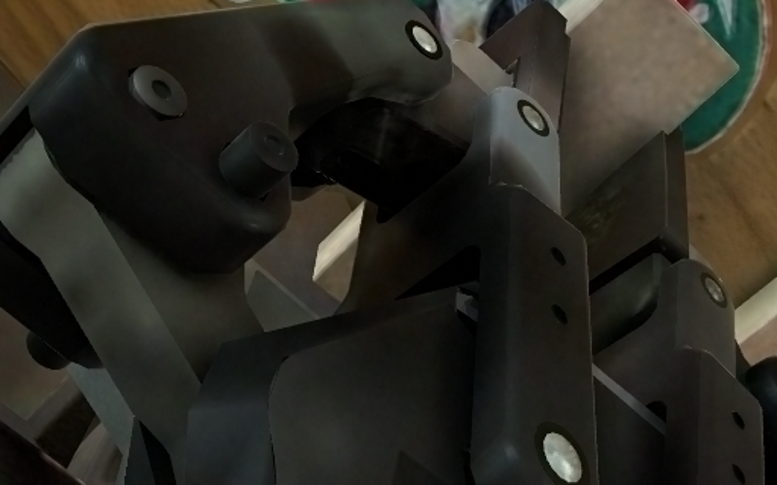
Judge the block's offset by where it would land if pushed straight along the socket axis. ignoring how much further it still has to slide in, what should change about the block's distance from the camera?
make it farther
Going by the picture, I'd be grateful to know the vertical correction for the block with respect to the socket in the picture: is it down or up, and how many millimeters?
Up, 4 mm
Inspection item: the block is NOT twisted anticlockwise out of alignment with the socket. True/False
False
